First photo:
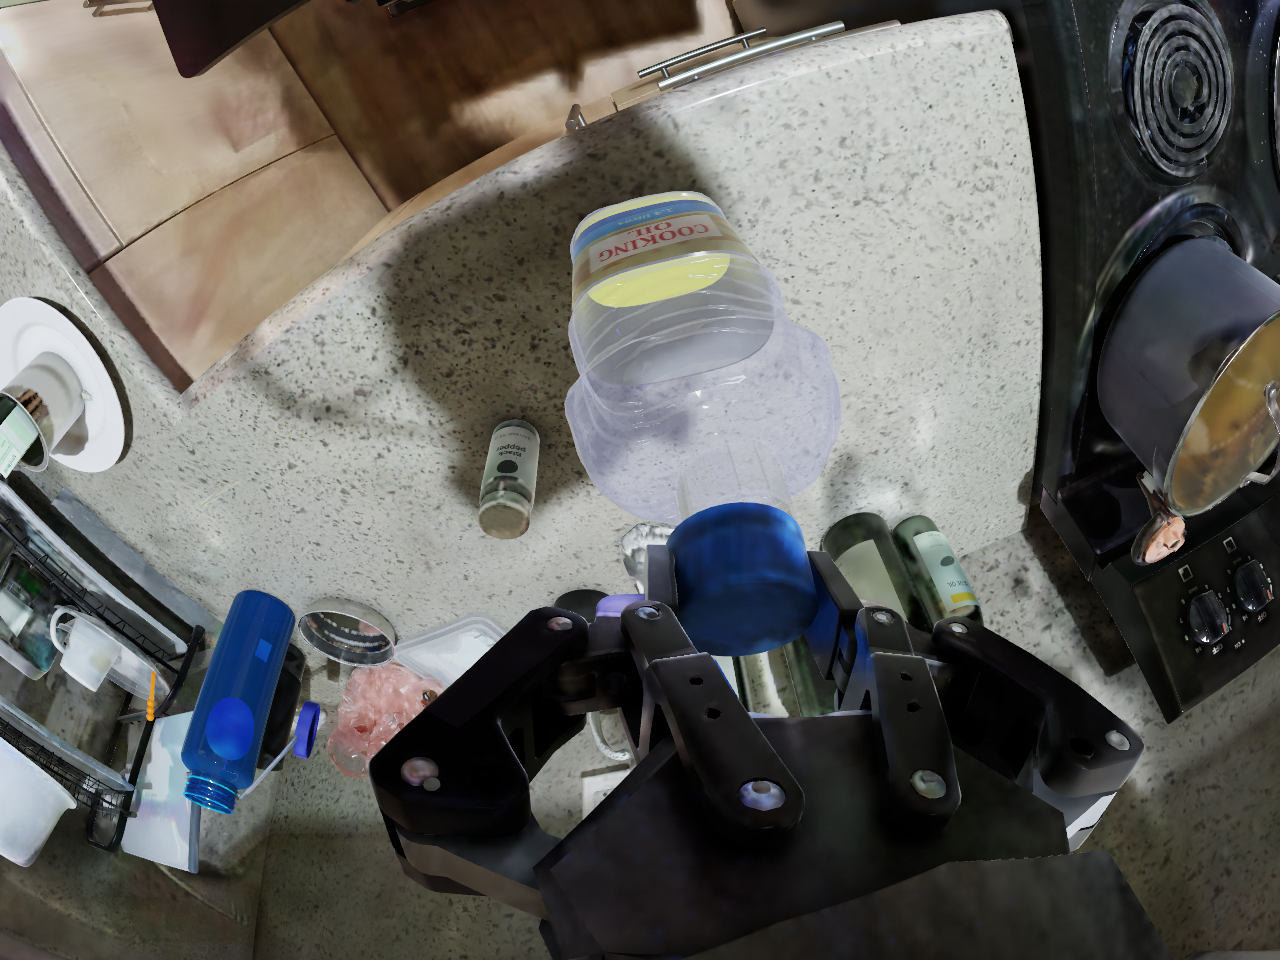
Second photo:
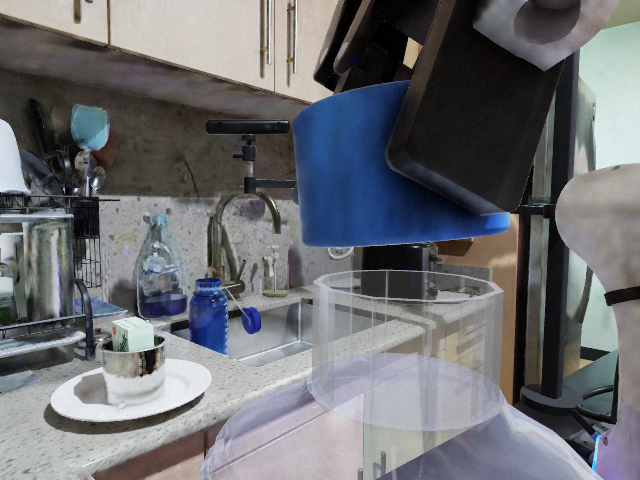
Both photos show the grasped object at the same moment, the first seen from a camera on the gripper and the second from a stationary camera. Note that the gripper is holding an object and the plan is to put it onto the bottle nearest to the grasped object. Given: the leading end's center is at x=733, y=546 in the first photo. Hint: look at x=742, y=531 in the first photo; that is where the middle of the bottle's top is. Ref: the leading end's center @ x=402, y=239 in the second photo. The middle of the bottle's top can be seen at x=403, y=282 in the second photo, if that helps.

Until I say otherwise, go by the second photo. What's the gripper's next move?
Swing the object's tail end 5.8° to the right, pivoting on its leading end. Shift the object 0.54 cm toward the viewer. Then slide it straight on.
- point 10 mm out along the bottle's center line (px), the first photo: x=748, y=555
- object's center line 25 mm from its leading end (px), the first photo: x=743, y=619
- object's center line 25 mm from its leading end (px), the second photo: x=393, y=119
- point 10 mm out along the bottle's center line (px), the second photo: x=405, y=232
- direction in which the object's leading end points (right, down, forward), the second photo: [0.09, 1.00, 0.04]
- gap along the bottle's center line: 0.81 cm
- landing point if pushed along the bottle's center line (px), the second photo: x=401, y=278
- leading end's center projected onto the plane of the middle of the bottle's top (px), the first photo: x=728, y=526
